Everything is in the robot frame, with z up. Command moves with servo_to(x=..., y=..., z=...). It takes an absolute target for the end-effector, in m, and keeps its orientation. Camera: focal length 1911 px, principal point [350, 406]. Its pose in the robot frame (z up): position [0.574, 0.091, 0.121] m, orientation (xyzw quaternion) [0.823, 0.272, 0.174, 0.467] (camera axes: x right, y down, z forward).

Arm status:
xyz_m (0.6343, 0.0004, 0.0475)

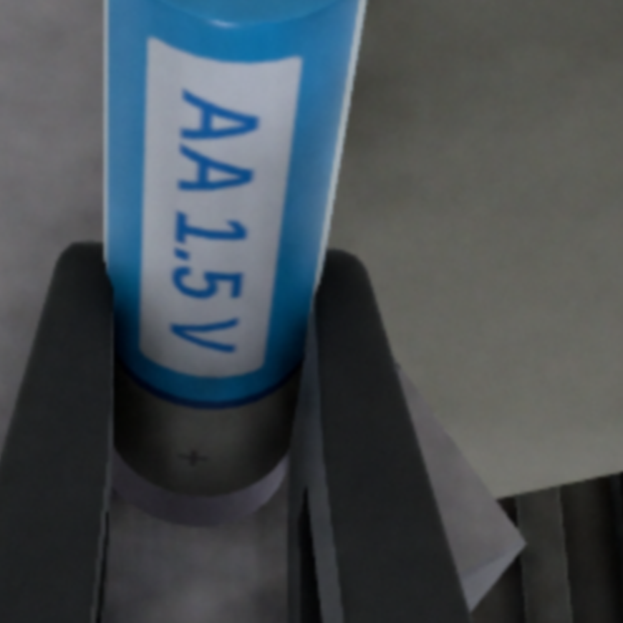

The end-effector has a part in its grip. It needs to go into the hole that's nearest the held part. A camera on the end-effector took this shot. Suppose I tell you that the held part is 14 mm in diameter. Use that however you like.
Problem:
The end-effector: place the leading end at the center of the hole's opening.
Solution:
servo_to(x=0.6363, y=-0.0041, z=0.0455)
